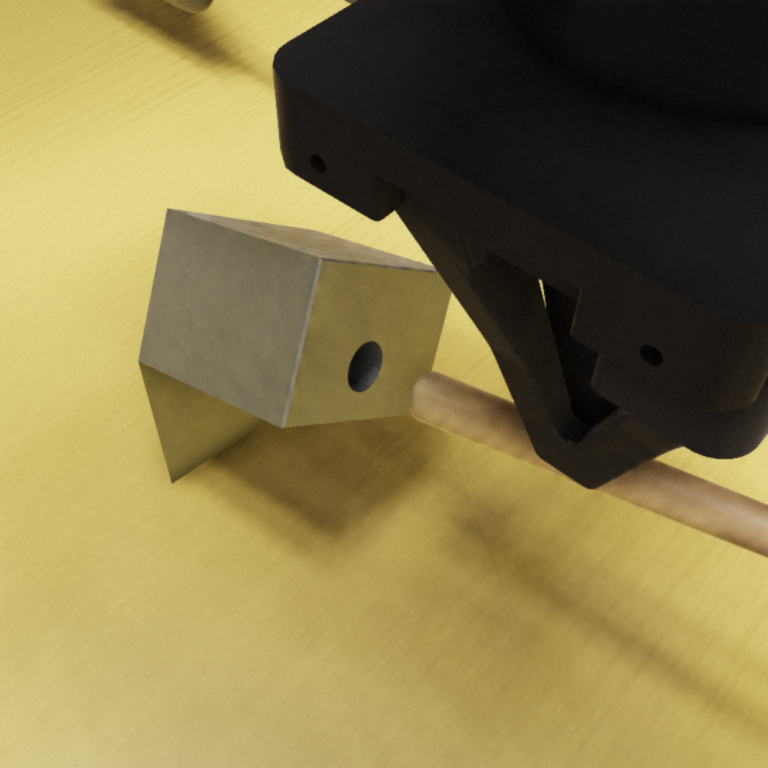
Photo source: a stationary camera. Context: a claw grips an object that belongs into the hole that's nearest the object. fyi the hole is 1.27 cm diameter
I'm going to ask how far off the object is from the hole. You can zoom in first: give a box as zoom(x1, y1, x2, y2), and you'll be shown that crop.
zoom(340, 240, 570, 470)
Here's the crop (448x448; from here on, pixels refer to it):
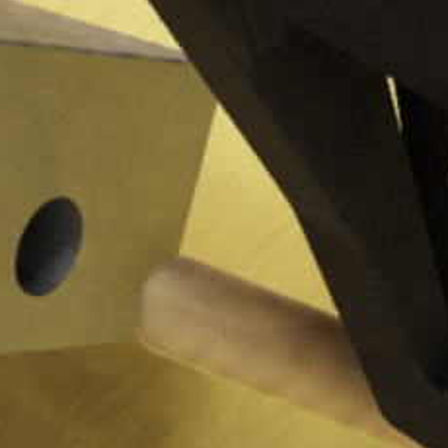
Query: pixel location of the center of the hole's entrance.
[49, 247]
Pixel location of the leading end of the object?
[157, 298]
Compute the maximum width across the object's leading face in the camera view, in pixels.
98 px
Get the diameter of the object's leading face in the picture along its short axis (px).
51 px
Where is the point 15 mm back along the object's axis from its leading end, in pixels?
[260, 340]
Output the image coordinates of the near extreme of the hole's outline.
[21, 235]
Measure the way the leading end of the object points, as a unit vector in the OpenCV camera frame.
[-0.77, -0.32, 0.56]
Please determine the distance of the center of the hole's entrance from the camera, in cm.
23.0 cm
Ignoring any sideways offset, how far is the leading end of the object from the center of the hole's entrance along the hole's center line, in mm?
14.1 mm
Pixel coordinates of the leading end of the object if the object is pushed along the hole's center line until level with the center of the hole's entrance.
[67, 262]
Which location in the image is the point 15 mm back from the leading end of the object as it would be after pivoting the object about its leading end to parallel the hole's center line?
[261, 339]
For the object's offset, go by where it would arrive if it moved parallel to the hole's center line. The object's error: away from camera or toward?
Away from the camera.
